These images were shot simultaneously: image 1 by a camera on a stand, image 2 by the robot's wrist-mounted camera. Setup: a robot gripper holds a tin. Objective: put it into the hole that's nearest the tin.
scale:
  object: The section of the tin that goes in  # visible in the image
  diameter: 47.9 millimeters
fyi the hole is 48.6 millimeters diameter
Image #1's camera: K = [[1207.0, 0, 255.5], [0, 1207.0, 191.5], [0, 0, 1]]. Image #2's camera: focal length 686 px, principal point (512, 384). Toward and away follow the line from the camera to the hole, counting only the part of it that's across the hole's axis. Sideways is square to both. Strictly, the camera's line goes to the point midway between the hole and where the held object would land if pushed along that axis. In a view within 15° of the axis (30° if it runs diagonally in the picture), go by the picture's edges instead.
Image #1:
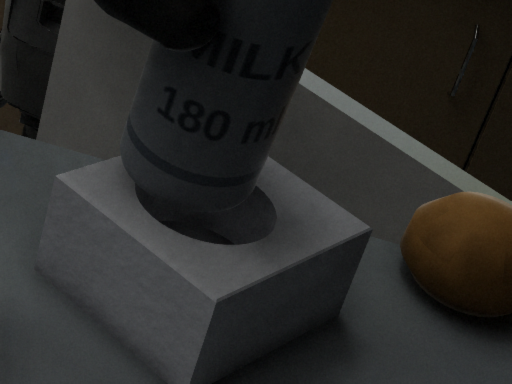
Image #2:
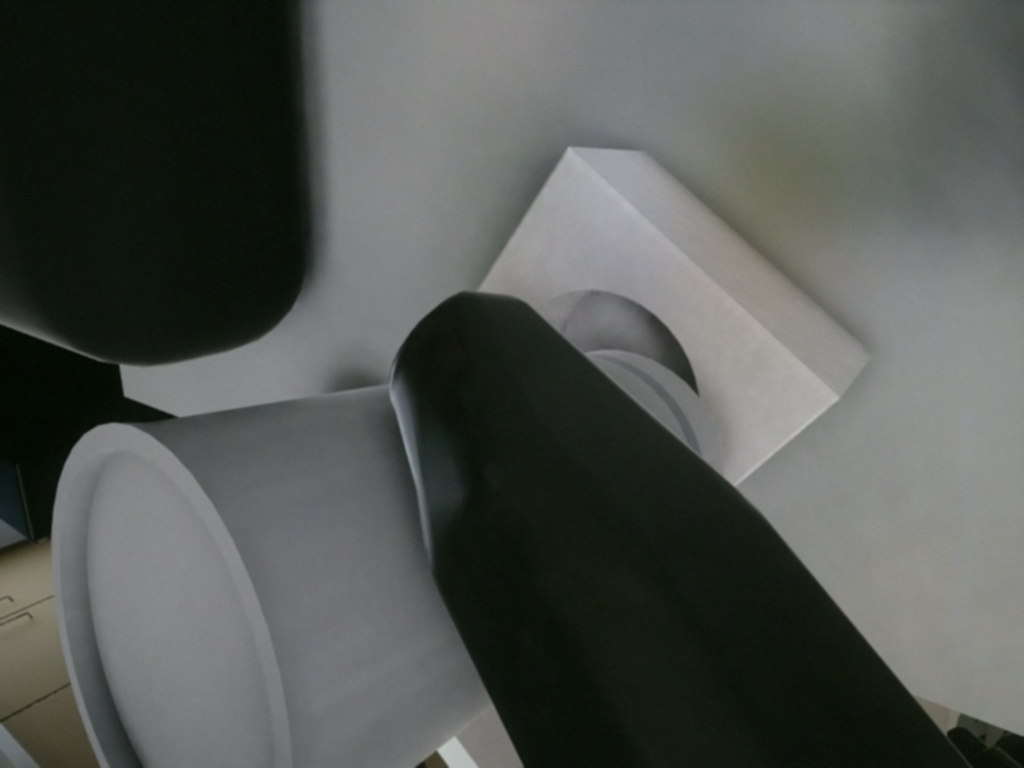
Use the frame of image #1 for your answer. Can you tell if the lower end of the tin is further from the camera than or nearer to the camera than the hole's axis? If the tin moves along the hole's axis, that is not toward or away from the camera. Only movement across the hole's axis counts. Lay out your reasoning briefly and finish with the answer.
Image #1: leading end at (187, 166), hole at (206, 200)
Image #2: leading end at (620, 459), hole at (594, 398)
Let g be the gap along the axis, d the offset away from image #1's camera, and s the offset to the right in image #1
s ≈ -9.7 mm
In image #1 it looks 9.2 mm out along the axis: 0.85 g + 0.52 d + 0.01 s = 9.2
In image #2 it looks 14.3 mm across the axis (down is positive): 0.79 d - 0.61 s = 14.3
Solving: g = 4.4 mm, d = 10.6 mm
Final answer: Further
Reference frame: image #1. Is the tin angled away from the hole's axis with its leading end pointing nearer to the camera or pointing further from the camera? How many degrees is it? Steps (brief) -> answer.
If it were straight, the tin would be seen about 60° from end-on
It's seen about 53° from end-on
Its back end leans 60 - 53 = 7° nearer to the camera, so its leading end points further from the camera
Final answer: Further, 7 degrees
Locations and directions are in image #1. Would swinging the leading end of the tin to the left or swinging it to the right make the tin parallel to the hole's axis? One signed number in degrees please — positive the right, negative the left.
3
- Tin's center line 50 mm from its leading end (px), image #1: (231, 45)
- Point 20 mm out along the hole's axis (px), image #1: (222, 150)
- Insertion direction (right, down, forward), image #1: [-0.27, 0.82, 0.50]
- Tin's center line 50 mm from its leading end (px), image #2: (469, 523)
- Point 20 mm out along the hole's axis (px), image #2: (546, 423)
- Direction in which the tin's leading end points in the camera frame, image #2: [0.61, -0.12, 0.79]
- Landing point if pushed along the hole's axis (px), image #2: (629, 452)
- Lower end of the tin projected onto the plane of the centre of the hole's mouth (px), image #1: (183, 176)
